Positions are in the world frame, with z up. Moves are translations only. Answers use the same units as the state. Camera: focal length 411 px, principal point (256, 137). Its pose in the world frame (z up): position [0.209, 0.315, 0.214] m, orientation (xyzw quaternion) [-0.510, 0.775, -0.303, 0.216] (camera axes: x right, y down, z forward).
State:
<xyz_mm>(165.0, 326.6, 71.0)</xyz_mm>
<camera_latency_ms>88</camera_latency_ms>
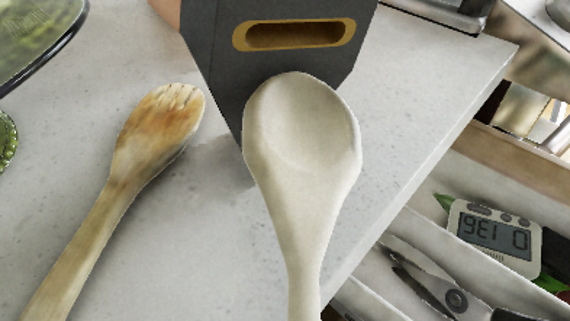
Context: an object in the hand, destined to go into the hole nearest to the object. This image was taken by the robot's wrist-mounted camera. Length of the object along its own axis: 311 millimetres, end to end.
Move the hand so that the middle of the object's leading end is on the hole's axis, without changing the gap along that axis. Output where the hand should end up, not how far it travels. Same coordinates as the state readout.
(165.0, 327.6, 94.0)
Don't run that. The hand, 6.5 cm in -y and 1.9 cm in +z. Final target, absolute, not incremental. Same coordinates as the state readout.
(165.0, 261.6, 90.0)
